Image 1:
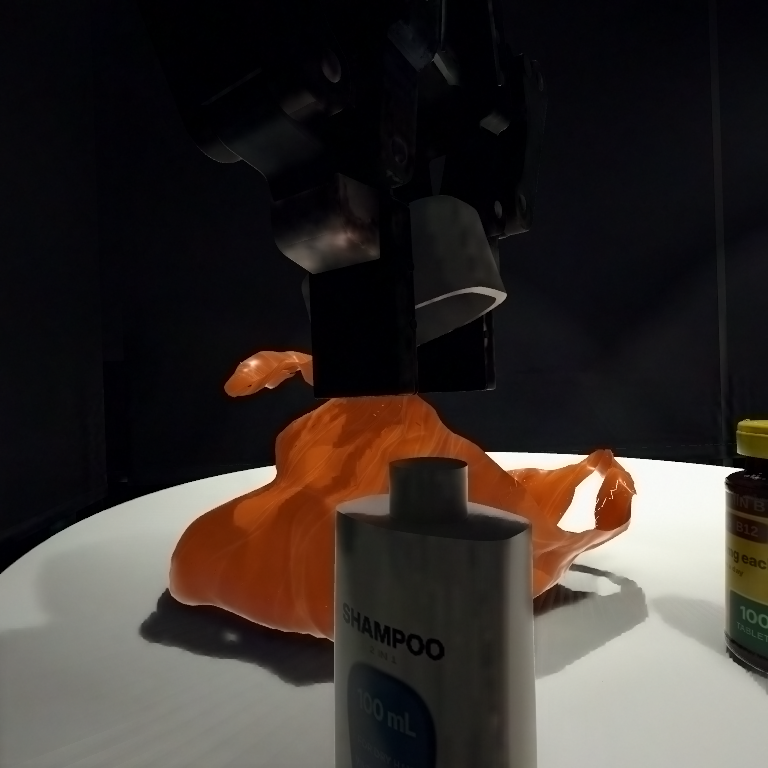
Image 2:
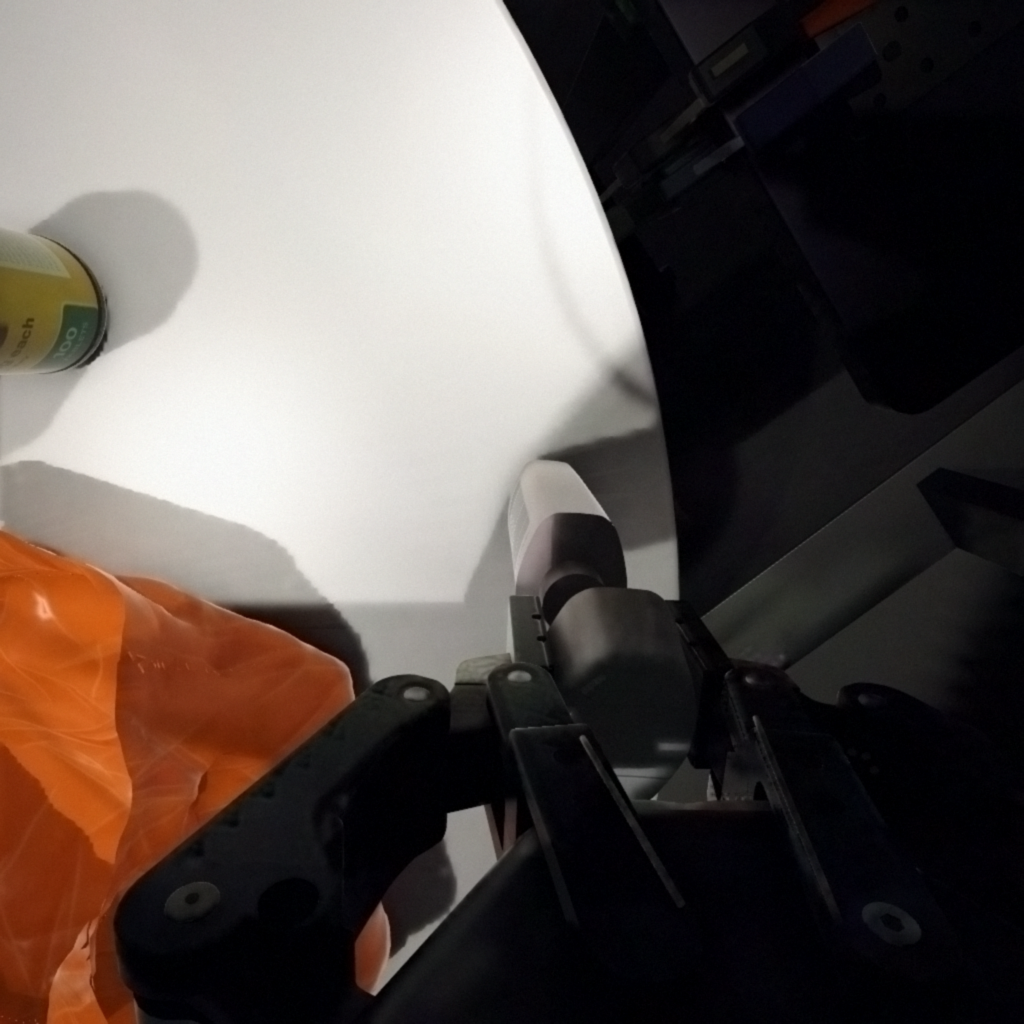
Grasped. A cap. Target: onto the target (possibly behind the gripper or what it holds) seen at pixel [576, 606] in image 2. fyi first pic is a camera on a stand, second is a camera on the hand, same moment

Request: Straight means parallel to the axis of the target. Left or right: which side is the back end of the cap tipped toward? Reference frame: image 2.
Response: Left
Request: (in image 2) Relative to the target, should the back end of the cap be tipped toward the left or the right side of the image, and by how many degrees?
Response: Toward the right side, 6 degrees
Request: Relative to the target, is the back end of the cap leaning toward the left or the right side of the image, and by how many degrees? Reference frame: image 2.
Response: Toward the left side, 6 degrees
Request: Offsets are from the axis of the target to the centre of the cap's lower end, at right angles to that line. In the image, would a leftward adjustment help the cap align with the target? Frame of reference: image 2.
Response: Yes
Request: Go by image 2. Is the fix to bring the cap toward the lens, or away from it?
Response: Toward the lens, 4 mm.
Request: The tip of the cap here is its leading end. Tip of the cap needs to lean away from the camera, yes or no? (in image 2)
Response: Yes
